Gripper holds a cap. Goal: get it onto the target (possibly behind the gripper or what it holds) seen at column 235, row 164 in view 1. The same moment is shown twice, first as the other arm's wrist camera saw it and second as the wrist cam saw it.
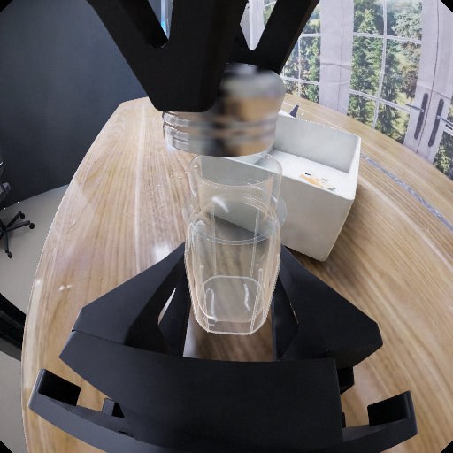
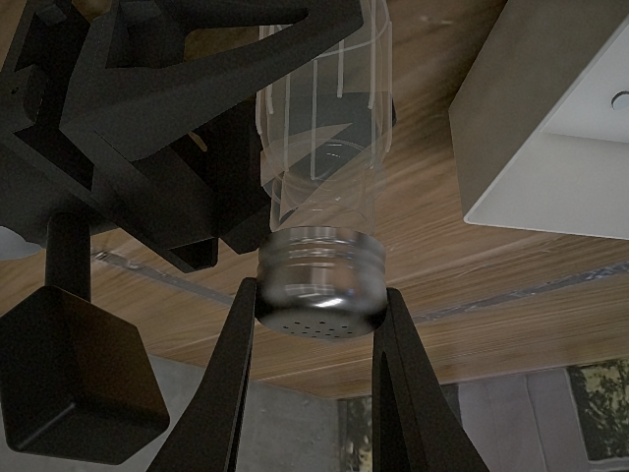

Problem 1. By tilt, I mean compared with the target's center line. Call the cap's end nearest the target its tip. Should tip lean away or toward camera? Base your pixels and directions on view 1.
toward
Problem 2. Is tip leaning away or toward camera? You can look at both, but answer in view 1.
away
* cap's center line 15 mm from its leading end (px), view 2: (319, 306)
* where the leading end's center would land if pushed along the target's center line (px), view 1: (219, 161)
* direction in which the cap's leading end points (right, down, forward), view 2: [0.06, -0.92, 0.39]
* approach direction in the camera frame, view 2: [0.03, -0.88, 0.48]
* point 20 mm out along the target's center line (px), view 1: (236, 102)
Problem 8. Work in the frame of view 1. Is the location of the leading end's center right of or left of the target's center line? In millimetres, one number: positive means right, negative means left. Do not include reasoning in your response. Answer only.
-5
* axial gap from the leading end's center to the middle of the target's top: 10 mm
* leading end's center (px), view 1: (219, 131)
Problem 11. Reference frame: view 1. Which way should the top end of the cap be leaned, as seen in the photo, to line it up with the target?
Left
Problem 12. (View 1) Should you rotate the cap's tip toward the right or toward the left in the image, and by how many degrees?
Toward the right, 4°
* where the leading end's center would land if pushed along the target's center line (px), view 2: (323, 217)
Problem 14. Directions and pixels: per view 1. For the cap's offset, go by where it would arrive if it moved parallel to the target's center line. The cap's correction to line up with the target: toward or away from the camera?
Toward
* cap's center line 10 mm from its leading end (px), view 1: (221, 100)
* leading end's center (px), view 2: (322, 251)
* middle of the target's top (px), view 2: (322, 227)
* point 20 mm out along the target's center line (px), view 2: (321, 293)
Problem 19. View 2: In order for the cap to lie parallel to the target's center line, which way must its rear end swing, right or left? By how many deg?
1° right
